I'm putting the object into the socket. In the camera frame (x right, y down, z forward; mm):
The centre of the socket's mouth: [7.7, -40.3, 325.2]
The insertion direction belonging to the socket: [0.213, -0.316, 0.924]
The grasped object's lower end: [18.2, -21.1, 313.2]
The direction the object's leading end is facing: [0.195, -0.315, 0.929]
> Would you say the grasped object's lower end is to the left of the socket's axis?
no

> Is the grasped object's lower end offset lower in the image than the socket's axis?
yes

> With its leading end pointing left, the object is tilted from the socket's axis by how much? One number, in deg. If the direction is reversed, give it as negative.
1
